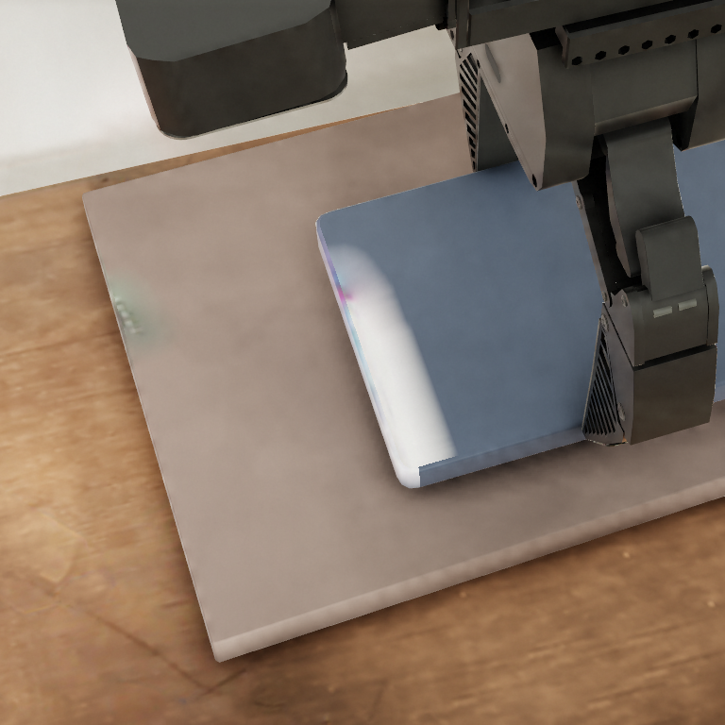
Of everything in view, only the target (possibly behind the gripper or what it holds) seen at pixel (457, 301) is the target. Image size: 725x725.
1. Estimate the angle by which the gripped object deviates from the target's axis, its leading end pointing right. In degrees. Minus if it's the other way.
0

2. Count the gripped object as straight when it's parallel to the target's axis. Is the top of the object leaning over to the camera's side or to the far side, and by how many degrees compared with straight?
To the camera's side, 9 degrees.

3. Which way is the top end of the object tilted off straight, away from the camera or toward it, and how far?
Toward the camera, 9 degrees

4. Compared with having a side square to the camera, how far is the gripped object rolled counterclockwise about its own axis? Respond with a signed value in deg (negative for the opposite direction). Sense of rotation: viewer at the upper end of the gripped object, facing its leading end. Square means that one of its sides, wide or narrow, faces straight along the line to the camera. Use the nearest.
+25

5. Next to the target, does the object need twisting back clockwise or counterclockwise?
counterclockwise

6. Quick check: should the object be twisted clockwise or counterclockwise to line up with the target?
counterclockwise

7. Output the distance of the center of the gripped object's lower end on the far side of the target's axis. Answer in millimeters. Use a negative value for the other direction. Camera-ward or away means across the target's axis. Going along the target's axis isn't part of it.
-10.1

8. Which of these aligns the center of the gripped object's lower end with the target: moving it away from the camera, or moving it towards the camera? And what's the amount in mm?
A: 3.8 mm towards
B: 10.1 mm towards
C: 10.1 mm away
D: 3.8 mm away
C
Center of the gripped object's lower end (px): (568, 299)
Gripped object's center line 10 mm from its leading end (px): (570, 283)
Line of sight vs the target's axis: 41°
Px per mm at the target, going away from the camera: 2.1
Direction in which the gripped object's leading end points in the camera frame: [0.05, 0.50, 0.87]
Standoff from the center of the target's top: 15.3 mm
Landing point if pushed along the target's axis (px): (566, 329)
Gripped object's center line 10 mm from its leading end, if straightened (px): (570, 280)
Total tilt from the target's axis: 9°
